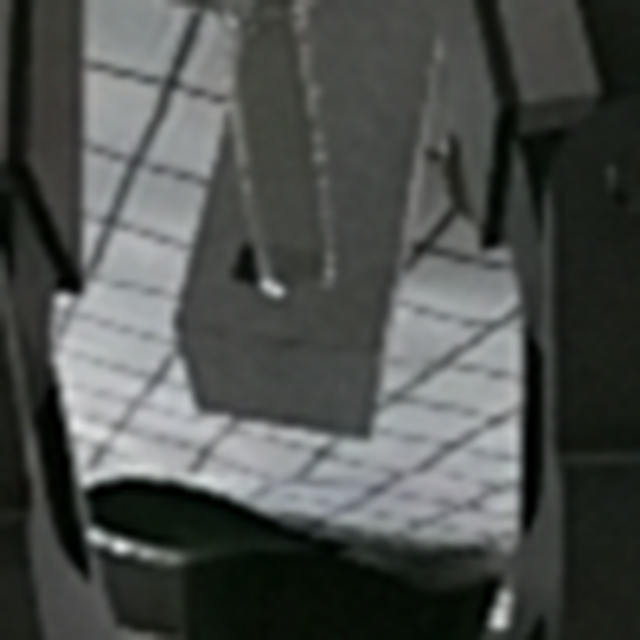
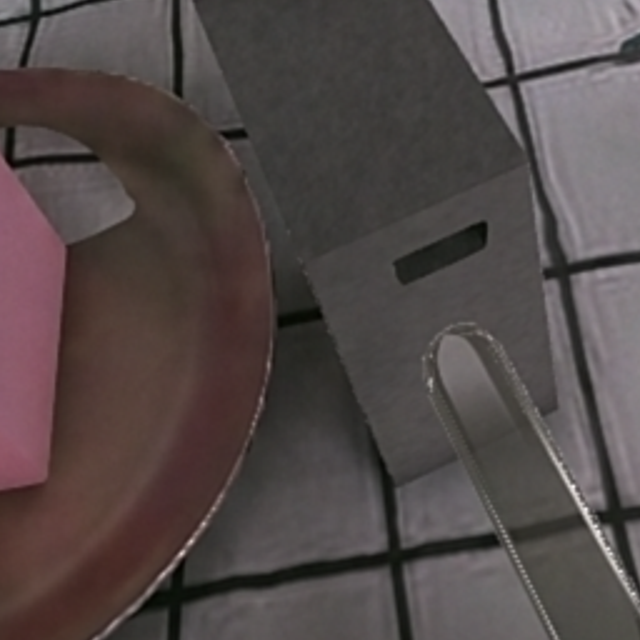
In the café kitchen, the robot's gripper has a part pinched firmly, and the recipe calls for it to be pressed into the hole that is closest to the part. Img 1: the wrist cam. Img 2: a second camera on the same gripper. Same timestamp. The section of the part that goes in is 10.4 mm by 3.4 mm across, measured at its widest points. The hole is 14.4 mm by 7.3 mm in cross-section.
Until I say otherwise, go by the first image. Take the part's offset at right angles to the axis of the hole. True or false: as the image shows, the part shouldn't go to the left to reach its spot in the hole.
False

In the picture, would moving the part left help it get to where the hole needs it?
Yes

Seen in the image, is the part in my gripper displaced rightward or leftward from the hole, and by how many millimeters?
Rightward, 2.7 mm

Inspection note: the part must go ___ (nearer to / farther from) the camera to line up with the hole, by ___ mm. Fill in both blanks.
Farther from, 9.6 mm

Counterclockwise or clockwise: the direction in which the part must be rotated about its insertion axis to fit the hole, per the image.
clockwise
